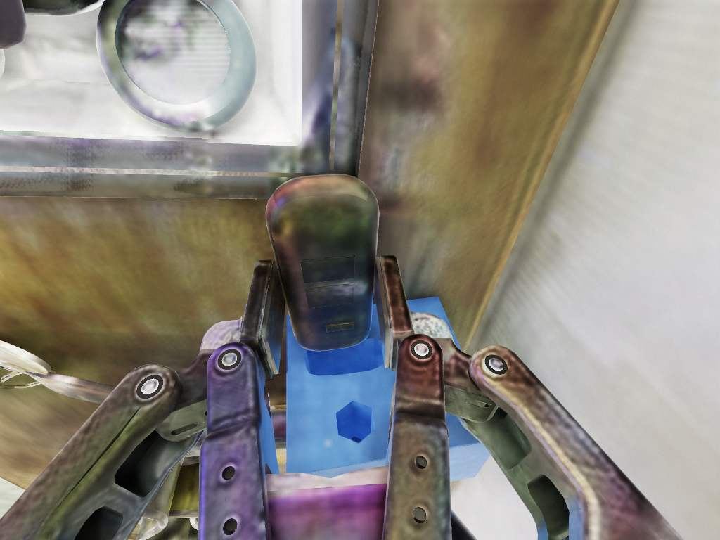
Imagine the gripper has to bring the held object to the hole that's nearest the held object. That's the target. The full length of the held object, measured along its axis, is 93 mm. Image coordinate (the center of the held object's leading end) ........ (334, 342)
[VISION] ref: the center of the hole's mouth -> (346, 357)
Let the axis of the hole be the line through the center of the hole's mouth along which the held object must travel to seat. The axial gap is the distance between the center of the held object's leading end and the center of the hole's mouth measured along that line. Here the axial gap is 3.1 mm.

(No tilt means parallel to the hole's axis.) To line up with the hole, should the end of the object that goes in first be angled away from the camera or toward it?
toward

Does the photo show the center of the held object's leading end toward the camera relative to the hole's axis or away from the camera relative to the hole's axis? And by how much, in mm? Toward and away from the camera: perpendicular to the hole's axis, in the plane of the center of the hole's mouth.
away, 7.1 mm

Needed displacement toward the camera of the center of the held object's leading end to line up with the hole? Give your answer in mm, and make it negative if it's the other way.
7.1

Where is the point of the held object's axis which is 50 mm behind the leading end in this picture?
(328, 277)

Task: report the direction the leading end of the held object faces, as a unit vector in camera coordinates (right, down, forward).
[-0.01, 0.66, 0.75]

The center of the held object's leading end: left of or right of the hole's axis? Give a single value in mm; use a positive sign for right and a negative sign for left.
-5.4

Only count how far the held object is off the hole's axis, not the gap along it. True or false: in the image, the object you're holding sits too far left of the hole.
True

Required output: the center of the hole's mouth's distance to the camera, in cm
17.3 cm

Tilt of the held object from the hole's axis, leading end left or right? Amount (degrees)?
0°

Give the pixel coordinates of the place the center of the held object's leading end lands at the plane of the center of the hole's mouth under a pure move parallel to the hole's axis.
(334, 345)

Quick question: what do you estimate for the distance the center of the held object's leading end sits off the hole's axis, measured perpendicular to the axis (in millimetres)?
9.0 mm
